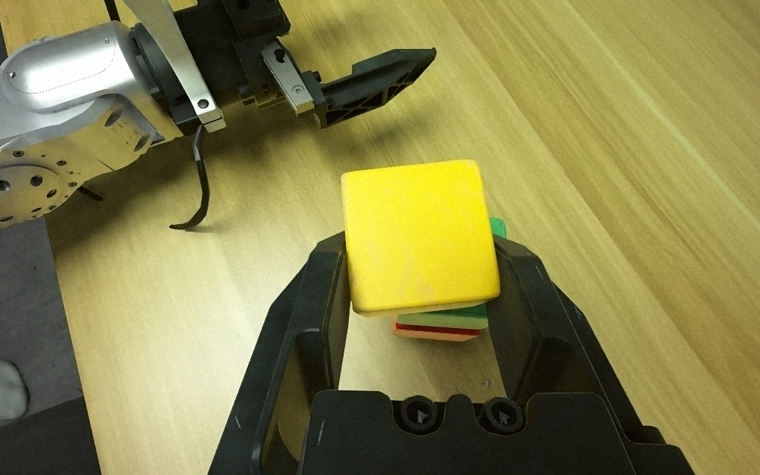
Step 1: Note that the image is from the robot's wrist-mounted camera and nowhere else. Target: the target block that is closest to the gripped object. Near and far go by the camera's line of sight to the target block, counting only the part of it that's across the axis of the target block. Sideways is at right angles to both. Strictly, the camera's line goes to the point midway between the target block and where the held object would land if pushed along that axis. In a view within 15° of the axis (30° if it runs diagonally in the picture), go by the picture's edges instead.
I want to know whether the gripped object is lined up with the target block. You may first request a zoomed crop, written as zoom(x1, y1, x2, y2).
zoom(220, 70, 600, 450)
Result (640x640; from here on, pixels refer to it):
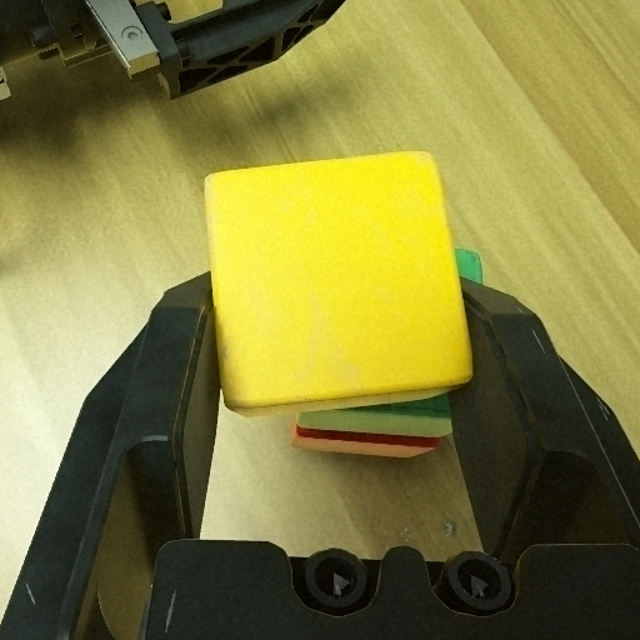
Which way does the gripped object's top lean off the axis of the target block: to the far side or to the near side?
Near side
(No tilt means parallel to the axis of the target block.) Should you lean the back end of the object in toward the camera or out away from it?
away
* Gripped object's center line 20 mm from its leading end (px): [328, 298]
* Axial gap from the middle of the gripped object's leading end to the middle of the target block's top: 3 mm
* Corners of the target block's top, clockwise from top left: [312, 236], [483, 247], [490, 420], [304, 407]
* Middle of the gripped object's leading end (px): [323, 317]
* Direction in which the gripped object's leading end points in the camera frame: [0.04, 0.24, 0.97]
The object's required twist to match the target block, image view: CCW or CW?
CW
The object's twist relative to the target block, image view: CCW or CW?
CCW
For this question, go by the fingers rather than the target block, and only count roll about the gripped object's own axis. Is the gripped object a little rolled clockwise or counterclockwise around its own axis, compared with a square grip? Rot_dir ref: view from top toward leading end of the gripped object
Counterclockwise
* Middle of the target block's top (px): [397, 324]
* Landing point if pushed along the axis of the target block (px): [322, 321]
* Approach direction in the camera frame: [-0.01, 0.33, 0.95]
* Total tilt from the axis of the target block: 6 deg
